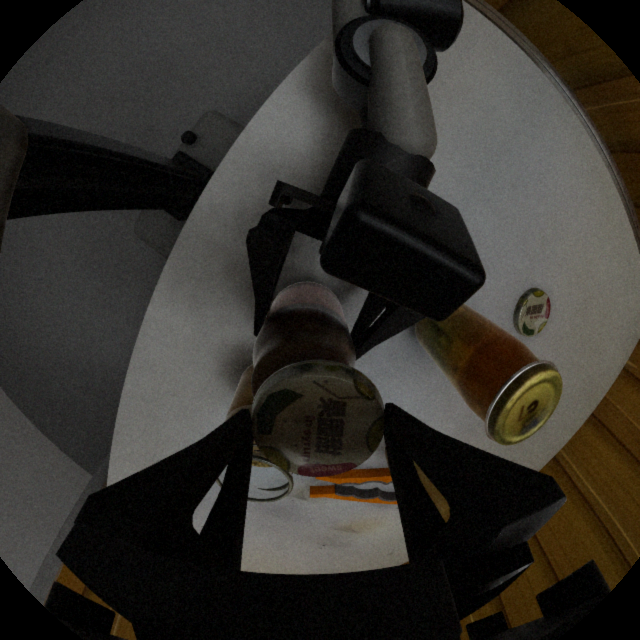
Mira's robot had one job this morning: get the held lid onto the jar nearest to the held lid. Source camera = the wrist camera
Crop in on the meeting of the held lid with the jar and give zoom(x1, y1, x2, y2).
zoom(230, 320, 430, 520)
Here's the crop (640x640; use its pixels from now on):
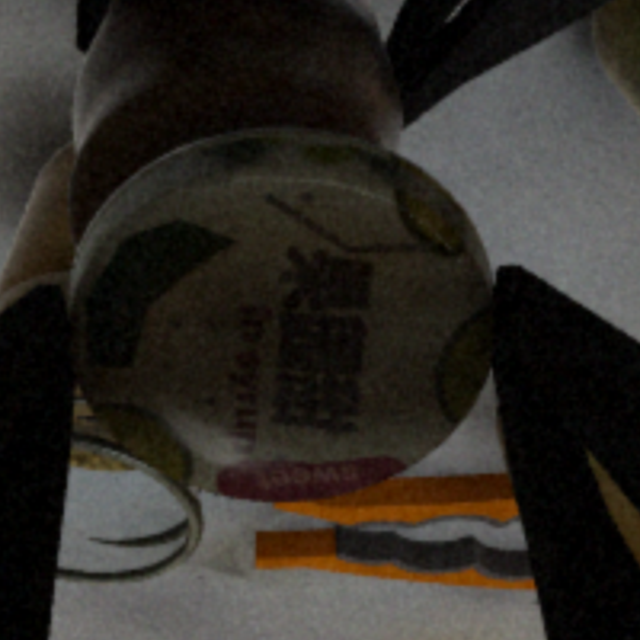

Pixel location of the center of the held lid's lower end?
(281, 318)

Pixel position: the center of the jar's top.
(231, 238)

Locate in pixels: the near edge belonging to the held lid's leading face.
(285, 122)

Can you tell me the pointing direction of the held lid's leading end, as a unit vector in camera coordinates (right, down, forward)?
[-0.02, -0.24, 0.97]

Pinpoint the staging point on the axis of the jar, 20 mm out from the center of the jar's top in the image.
(227, 323)

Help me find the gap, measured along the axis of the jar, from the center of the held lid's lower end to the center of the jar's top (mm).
18.6

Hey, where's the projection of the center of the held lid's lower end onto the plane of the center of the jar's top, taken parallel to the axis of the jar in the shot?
(278, 240)

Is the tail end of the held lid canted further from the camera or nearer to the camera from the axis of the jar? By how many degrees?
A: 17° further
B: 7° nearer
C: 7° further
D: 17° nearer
B

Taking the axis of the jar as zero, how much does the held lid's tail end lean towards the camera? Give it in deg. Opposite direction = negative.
7
